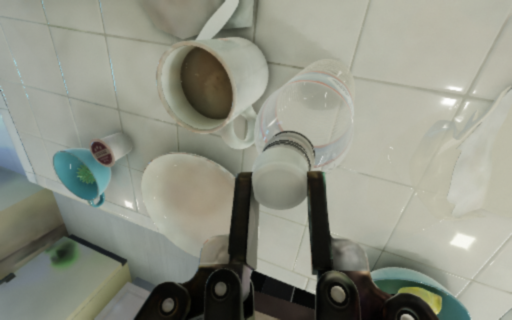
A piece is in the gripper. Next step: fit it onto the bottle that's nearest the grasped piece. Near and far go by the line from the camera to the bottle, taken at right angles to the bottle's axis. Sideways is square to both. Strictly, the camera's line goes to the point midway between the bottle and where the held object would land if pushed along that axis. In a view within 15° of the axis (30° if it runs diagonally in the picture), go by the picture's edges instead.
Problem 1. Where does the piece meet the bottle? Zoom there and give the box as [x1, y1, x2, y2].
[220, 100, 320, 200]
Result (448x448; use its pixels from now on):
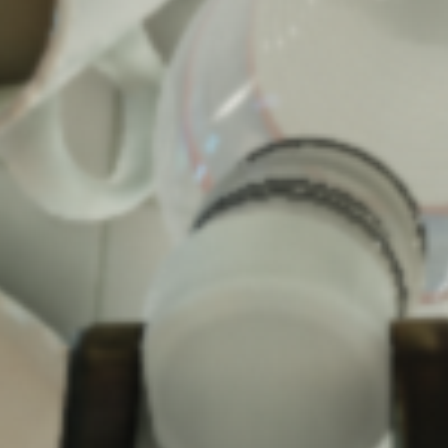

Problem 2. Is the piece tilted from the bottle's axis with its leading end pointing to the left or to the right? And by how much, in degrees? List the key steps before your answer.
Leading end at [268, 320]
10 mm back along its center line: [265, 380]
If it were straight, that would be at [241, 371]
The difference has a component of 25.5 px to the right
At about 10.53 px/mm, that's 25.5 / 10.53 = 2.4 mm
Its rear end leans asin(2.4 / 10) = 14° that way, so its leading end points to the left
Final answer: 14° left

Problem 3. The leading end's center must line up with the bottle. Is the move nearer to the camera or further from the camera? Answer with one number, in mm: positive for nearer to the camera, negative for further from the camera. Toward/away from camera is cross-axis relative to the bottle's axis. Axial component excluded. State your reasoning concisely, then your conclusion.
Leading end at [268, 320], bottle at [279, 308]
Gap along the axis ≈ 5.2 mm
Pushed straight on, it lands at [281, 296]
Its miss has a component of 11.6 px nearer to the camera
Scale that way ≈ 7.88 px/mm
Offset = 11.6 / 7.88 = 1.5 mm
Final answer: -1.5
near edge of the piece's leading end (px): [321, 220]
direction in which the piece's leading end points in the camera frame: [0.11, -0.53, 0.84]
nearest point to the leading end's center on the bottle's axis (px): [266, 332]
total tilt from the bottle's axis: 14°
